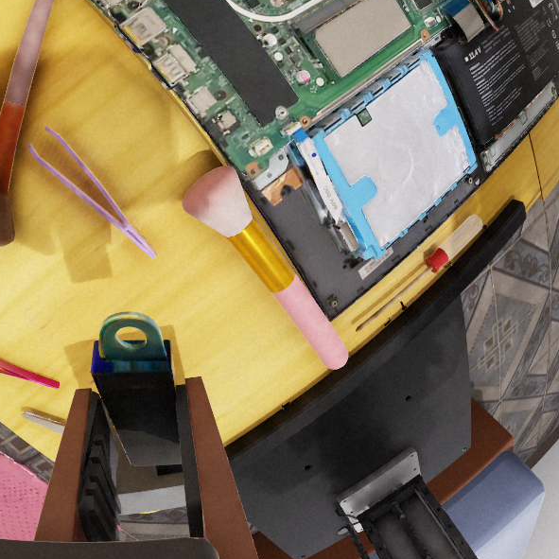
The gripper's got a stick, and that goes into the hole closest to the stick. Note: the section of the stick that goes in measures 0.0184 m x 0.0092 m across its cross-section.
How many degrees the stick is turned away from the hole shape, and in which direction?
7° clockwise
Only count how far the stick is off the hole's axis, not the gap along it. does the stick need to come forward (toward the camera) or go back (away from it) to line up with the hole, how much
back, 7 mm
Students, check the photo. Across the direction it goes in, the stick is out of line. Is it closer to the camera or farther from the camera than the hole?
Closer
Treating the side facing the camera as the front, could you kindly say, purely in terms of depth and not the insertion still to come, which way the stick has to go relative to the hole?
Toward the back
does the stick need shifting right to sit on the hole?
yes
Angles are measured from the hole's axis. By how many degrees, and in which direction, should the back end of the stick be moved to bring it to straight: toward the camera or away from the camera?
3°, toward the camera
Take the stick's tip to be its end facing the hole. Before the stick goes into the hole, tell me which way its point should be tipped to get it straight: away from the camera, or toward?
Away
